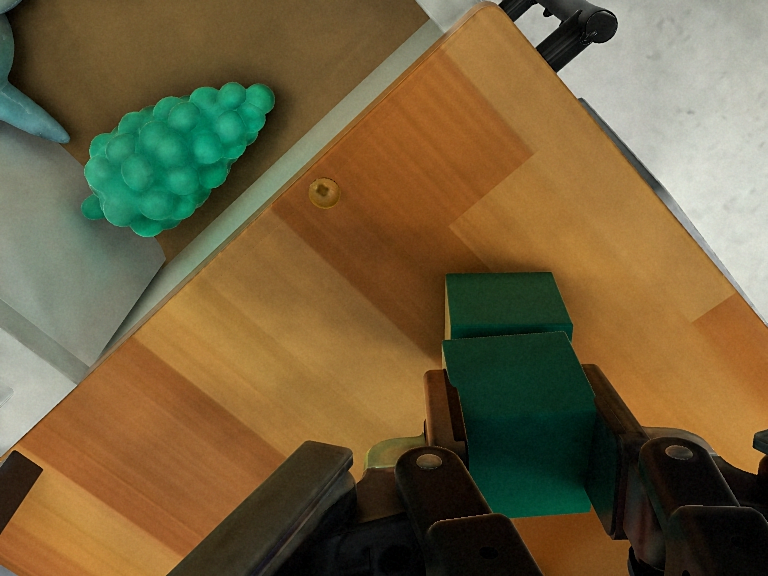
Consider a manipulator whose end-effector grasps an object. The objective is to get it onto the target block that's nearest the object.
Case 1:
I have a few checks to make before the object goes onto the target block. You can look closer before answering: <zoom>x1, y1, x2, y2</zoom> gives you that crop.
<zoom>380, 260, 620, 500</zoom>
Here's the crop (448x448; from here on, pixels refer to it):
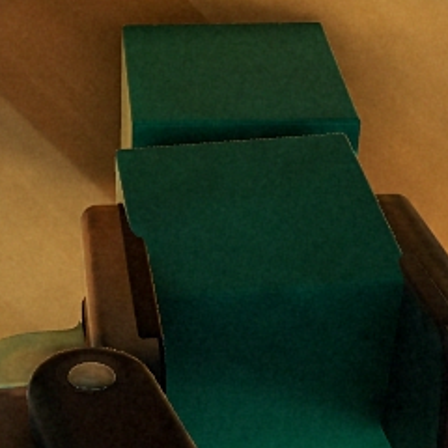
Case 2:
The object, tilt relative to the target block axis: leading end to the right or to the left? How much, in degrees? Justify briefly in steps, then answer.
Leading end at (227, 232)
20 mm back along its center line: (258, 335)
If it were straight, that would be at (247, 329)
The difference has a component of 10.4 px to the right
At about 8.56 px/mm, that's 10.4 / 8.56 = 1.2 mm
Its back end leans asin(1.2 / 20) = 3° that way, so its leading end points to the left
So: left, 3°
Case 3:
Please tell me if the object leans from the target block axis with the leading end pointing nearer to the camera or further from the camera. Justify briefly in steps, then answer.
If it were straight, the object would be seen about 35° from end-on
It's seen about 39° from end-on
Its back end leans 39 - 35 = 4° further from the camera, so its leading end points nearer to the camera
So: nearer
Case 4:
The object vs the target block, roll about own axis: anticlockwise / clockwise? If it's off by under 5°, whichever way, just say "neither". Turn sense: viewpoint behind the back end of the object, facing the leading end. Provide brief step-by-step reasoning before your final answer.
Across its leading end, its midline runs from (116, 240) to (339, 224)
Matched to the target block, that would run from (116, 236) to (338, 227)
So it's rolled about 2° anticlockwise
So: neither
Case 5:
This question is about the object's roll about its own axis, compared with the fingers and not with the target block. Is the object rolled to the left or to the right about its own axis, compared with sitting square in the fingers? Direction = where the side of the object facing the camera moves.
left
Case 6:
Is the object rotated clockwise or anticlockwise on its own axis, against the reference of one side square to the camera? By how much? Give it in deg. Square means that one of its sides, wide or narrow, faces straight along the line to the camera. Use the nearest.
clockwise, 15°
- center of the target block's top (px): (241, 216)
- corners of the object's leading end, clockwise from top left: (114, 147), (346, 130), (332, 310), (118, 326)
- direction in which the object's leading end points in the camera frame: [-0.04, -0.49, 0.87]
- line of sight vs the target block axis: 35°
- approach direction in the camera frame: [0.03, -0.46, 0.89]
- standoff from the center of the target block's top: 3.6 mm
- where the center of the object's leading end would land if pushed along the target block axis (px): (224, 216)
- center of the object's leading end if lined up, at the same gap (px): (244, 231)
